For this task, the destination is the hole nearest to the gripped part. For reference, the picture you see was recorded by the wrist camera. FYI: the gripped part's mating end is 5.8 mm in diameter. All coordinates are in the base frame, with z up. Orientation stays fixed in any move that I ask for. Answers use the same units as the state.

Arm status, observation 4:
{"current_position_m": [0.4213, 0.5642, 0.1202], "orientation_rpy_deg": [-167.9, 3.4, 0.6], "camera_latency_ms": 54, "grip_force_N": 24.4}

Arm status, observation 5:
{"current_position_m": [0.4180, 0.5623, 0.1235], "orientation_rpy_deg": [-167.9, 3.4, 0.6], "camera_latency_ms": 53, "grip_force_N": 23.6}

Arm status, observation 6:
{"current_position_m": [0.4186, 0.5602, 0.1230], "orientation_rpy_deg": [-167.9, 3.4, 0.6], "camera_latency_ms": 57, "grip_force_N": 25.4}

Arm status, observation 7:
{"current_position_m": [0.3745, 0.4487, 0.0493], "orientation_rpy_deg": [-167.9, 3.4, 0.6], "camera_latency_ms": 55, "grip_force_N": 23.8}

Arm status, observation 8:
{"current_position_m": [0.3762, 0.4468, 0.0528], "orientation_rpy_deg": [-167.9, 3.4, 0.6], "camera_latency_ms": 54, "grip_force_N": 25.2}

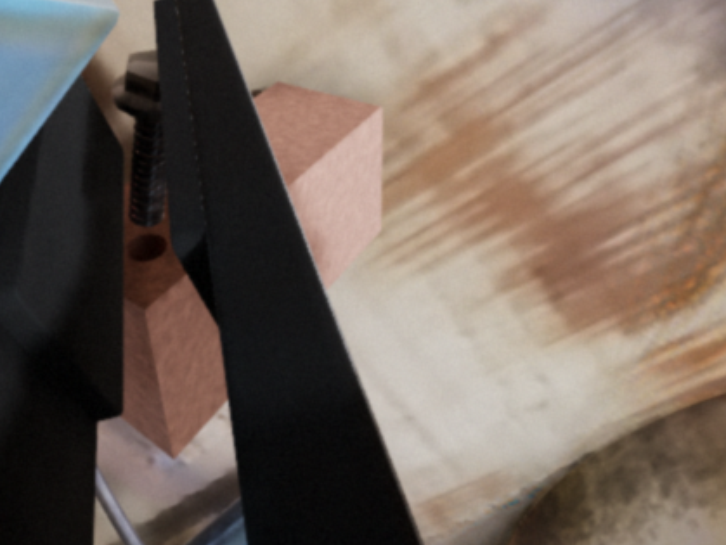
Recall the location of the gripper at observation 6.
[0.4186, 0.5602, 0.1230]
